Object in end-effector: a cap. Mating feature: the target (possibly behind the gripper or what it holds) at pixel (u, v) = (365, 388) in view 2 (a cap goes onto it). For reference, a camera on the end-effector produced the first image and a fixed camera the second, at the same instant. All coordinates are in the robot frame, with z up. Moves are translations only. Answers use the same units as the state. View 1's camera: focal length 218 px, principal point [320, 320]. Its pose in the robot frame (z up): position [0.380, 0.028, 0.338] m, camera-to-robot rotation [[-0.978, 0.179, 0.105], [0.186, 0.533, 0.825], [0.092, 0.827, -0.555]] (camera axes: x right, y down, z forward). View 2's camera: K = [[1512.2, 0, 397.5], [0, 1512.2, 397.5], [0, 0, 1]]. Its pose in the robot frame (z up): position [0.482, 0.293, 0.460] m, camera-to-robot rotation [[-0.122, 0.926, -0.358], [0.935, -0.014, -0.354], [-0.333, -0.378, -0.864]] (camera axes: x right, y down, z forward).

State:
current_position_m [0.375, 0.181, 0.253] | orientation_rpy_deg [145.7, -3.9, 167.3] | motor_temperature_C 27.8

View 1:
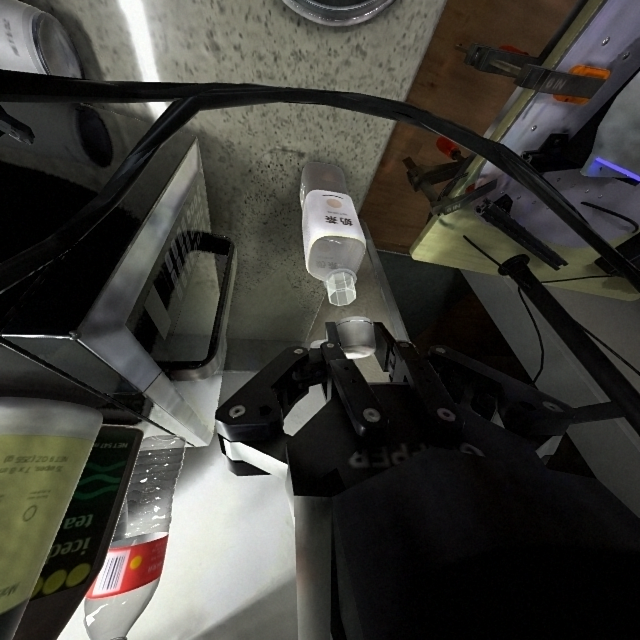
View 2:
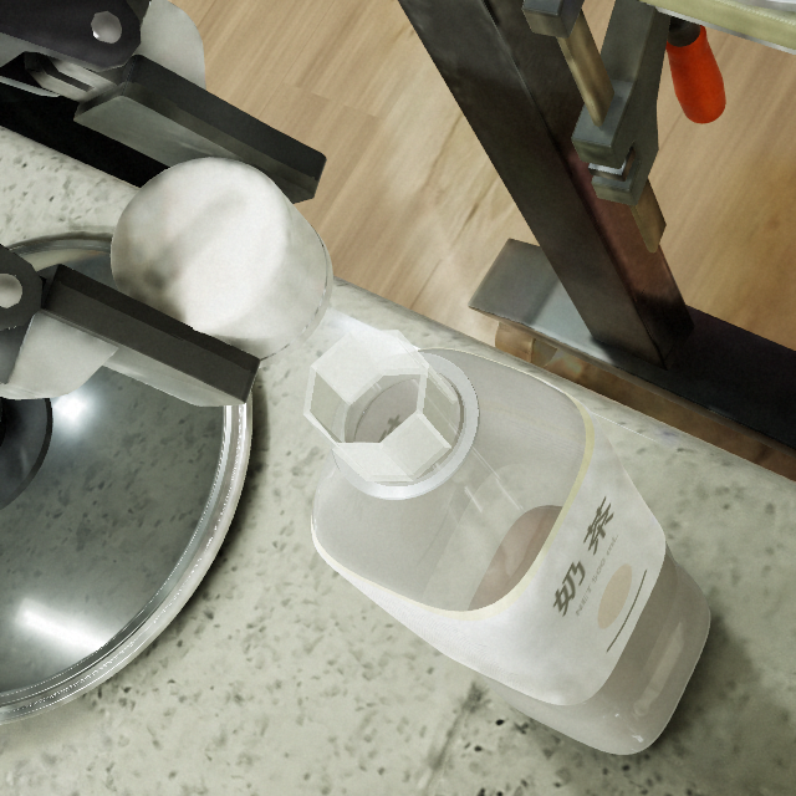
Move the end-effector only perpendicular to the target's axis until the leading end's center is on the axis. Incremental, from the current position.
[0.004, 0.009, 0.000]
